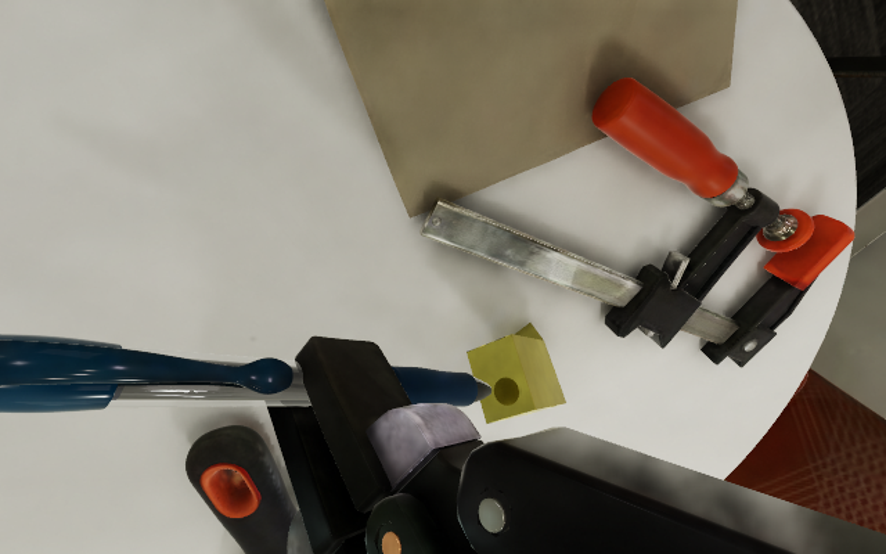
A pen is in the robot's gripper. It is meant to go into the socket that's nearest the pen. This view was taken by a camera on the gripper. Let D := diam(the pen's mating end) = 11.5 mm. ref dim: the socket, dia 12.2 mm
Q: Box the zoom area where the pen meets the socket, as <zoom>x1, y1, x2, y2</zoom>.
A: <zoom>410, 310, 560, 460</zoom>
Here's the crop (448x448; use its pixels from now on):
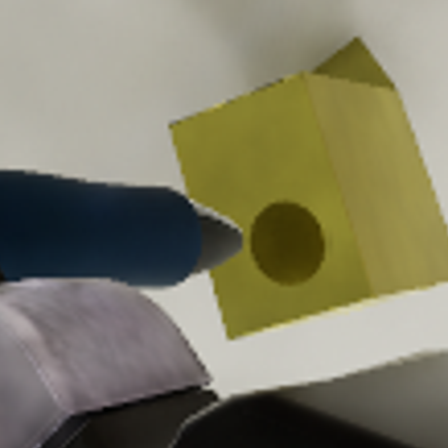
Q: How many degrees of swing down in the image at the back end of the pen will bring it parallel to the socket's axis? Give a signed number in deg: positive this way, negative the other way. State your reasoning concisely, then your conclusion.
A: Leading end at x=231, y=240
30 mm back along its center line: x=86, y=233
If it were straight, that would be at x=104, y=249
The difference has a component of 17.4 px up in the image
At about 9.76 px/mm, that's 17.4 / 9.76 = 1.8 mm
Its back end leans asin(1.8 / 30) = 3° that way, so its leading end points down in the image
=> 3
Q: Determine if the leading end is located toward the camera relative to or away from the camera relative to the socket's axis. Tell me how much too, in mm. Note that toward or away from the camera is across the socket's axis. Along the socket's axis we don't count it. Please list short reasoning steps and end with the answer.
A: Leading end at x=231, y=240, socket at x=286, y=243
Gap along the axis ≈ 29.8 mm
Pushed straight in, it lands at x=322, y=233
Its miss has a component of 36.5 px toward the camera
Scale that way ≈ 6.19 px/mm
Offset = 36.5 / 6.19 = 5.9 mm
=> 5.9 mm toward
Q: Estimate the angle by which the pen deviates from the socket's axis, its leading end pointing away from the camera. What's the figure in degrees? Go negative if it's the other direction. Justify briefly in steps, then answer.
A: If it were straight, the pen would be seen about 27° from end-on
It's seen about 31° from end-on
Its back end leans 31 - 27 = 4° away from the camera, so its leading end points toward the camera
=> -4
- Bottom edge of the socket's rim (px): x=291, y=285
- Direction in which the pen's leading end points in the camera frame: [0.61, 0.24, 0.76]
